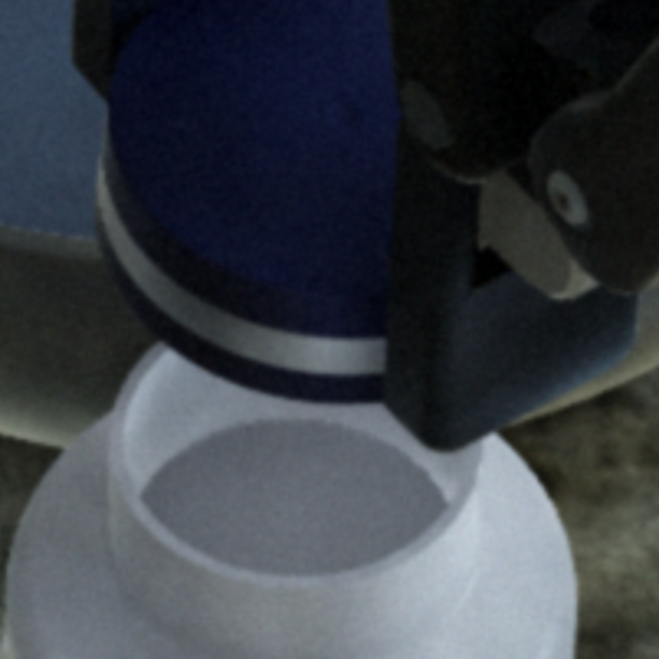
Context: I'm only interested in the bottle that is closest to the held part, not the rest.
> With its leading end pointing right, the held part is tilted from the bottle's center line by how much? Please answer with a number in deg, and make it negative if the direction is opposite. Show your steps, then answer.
Leading end at (335, 221)
10 mm back along its center line: (342, 142)
If it were straight, that would be at (338, 142)
The difference has a component of 3.7 px right
At about 12.18 px/mm, that's 3.7 / 12.18 = 0.3 mm
Its upper end leans asin(0.3 / 10) = 2° that way, so its leading end points left
Answer: -2
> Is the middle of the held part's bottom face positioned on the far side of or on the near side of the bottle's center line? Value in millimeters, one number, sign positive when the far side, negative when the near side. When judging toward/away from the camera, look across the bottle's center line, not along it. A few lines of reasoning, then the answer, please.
Leading end at (335, 221), bottle at (295, 440)
Gap along the axis ≈ 18.5 mm
Pushed straight on, it lands at (331, 361)
Its miss has a component of 79.5 px to the far side
Scale that way ≈ 9.12 px/mm
Offset = 79.5 / 9.12 = 8.7 mm
Answer: +8.7
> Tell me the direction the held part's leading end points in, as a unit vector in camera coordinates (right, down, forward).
[-0.09, 0.59, 0.80]
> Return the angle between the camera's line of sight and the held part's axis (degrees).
41
